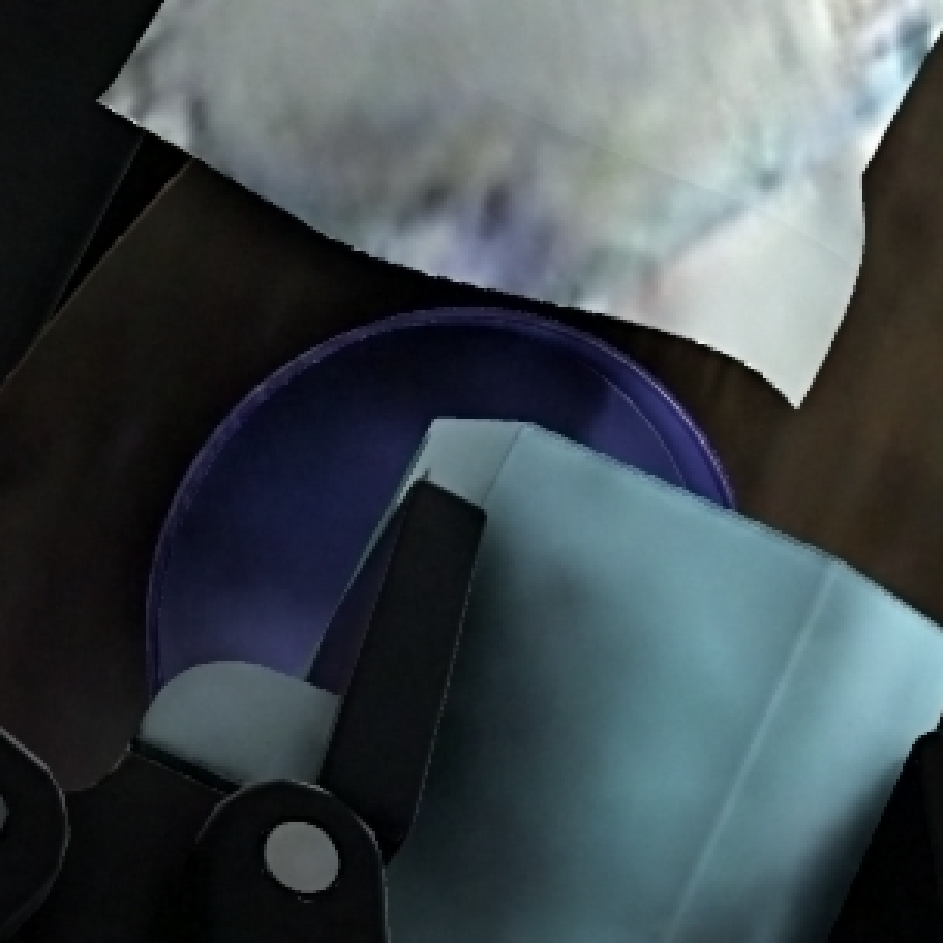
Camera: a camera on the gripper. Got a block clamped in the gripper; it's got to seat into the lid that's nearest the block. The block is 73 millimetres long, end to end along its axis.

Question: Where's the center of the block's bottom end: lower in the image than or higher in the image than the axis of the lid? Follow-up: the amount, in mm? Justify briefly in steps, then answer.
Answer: Leading end at (511, 672), lid at (473, 621)
Gap along the axis ≈ 27.8 mm
Pushed straight in, it lands at (454, 633)
Its miss has a component of 10.6 px down in the image
Scale that way ≈ 6.76 px/mm
Offset = 10.6 / 6.76 = 1.6 mm
So: 1.6 mm lower

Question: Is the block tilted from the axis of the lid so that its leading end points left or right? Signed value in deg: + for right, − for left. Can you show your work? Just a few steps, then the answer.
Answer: Leading end at (511, 672)
50 mm back along its center line: (605, 771)
If it were straight, that would be at (675, 785)
The difference has a component of 68.0 px left
At about 9.91 px/mm, that's 68.0 / 9.91 = 6.9 mm
Its back end leans asin(6.9 / 50) = 8° that way, so its leading end points right
So: 8

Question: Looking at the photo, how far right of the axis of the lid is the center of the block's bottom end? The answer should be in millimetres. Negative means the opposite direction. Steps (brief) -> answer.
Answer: Leading end at (511, 672), lid at (473, 621)
Gap along the axis ≈ 27.8 mm
Pushed straight in, it lands at (454, 633)
Its miss has a component of 19.8 px left
Scale that way ≈ 6.48 px/mm
Offset = 19.8 / 6.48 = 3.1 mm
So: -3.1

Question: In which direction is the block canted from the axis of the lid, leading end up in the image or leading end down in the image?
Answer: down
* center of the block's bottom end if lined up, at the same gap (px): (534, 658)
